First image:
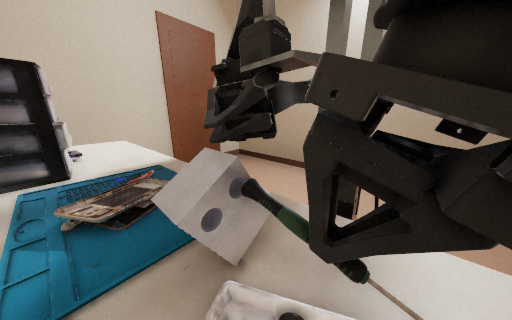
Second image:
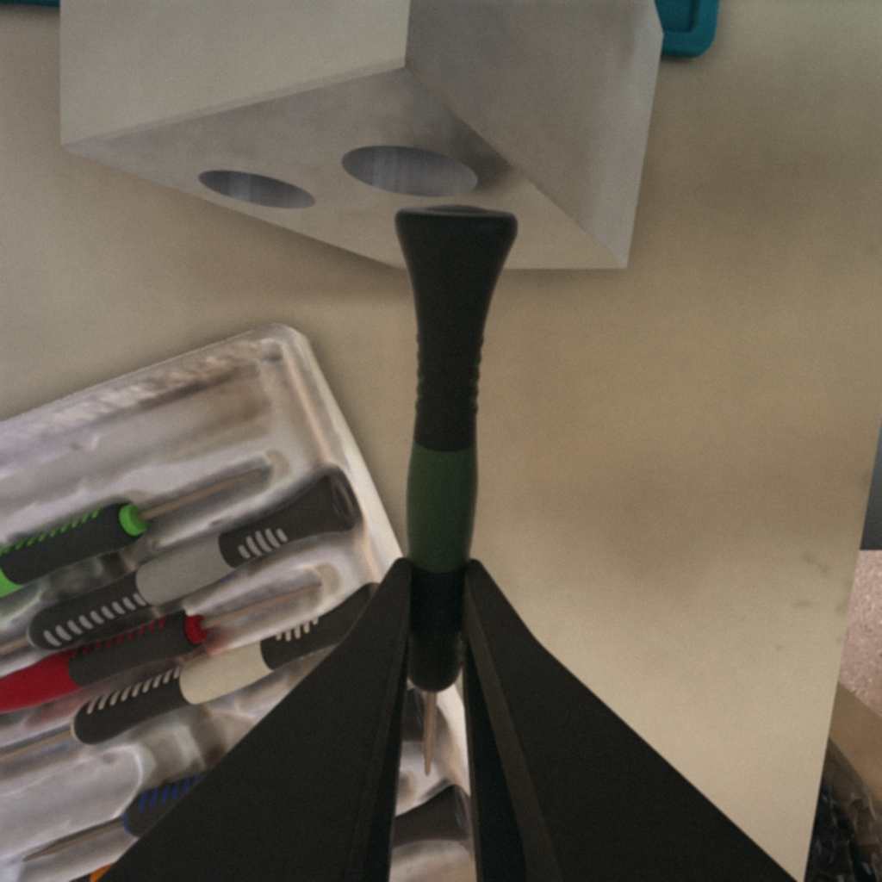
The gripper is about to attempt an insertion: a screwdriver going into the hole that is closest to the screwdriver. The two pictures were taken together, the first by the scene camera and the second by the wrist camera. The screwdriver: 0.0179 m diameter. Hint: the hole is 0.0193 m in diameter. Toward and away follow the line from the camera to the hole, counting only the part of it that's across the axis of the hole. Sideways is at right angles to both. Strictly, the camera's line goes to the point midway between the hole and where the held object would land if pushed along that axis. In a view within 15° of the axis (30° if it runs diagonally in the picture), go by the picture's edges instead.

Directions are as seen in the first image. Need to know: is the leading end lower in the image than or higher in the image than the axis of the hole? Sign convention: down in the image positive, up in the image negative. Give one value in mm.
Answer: -4.8
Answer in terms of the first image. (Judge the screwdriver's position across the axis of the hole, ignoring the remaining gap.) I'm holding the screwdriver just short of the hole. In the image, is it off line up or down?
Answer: up
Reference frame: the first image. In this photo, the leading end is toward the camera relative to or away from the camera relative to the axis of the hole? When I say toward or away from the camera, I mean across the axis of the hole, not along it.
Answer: away
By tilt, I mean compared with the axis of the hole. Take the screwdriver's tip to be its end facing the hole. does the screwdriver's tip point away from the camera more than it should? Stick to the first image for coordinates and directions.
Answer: no
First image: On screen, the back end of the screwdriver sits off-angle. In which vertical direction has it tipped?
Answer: Down
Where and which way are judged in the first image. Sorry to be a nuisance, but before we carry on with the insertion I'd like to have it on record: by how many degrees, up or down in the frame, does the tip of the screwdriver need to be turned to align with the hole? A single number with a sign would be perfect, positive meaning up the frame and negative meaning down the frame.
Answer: -13°
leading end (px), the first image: (246, 185)
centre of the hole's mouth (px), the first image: (238, 187)
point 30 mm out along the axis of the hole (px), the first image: (264, 199)
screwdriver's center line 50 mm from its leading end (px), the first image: (294, 222)
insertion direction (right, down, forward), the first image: [-0.73, -0.19, 0.66]
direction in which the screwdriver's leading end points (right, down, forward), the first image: [-0.73, -0.48, 0.48]
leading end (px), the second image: (457, 204)
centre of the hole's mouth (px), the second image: (410, 174)
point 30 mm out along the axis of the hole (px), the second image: (390, 384)
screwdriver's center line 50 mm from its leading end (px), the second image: (442, 497)
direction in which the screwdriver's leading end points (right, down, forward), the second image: [0.04, -0.88, -0.46]
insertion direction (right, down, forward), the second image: [0.11, -0.98, -0.15]
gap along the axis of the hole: 3.5 mm
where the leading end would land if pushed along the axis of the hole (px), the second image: (459, 178)
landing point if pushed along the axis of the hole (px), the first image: (244, 184)
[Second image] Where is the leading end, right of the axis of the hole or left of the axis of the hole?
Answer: right
